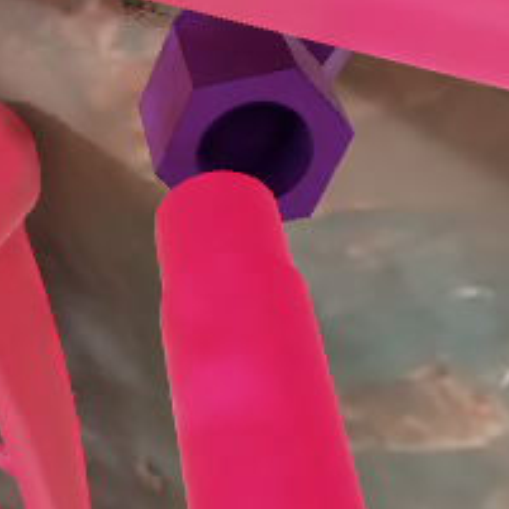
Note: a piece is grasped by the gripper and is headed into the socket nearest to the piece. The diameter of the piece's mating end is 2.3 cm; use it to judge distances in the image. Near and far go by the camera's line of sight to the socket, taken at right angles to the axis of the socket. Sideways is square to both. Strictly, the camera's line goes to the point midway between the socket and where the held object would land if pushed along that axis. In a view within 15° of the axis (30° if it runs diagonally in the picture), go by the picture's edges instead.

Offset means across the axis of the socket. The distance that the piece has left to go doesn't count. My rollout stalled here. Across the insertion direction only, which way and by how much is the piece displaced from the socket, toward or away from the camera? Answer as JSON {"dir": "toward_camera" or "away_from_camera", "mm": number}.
{"dir": "toward_camera", "mm": 9.6}
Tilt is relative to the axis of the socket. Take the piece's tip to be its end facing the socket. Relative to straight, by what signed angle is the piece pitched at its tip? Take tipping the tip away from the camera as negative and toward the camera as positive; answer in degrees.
+8°
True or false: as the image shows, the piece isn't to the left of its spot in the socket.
False
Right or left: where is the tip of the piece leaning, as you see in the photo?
right
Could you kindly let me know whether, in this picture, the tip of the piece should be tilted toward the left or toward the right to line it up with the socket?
The tip should be tilted toward the left.
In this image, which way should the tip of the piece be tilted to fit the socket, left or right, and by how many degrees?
Left, 4 degrees
